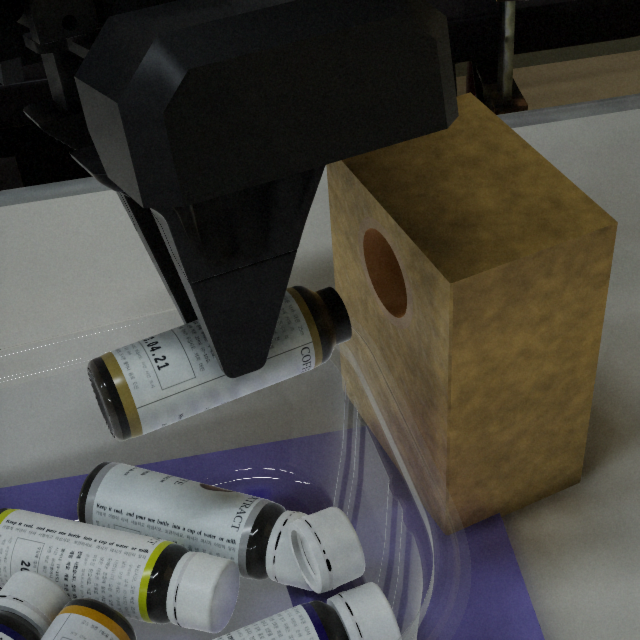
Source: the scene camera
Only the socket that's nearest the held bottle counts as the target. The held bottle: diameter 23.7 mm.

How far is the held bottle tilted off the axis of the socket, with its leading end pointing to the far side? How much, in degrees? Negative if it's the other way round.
0

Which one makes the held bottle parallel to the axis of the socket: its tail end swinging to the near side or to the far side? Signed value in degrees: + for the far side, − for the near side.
0

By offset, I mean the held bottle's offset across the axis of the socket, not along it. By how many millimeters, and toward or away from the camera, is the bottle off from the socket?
2 mm away from the camera.
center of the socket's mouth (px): [384, 273]
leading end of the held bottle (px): [338, 313]
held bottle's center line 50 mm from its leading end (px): [171, 376]
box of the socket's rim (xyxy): [363, 228, 407, 317]
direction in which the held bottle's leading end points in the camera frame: [0.90, -0.34, 0.28]
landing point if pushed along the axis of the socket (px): [390, 294]
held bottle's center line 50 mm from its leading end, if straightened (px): [170, 374]
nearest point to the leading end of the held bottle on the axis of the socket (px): [332, 291]
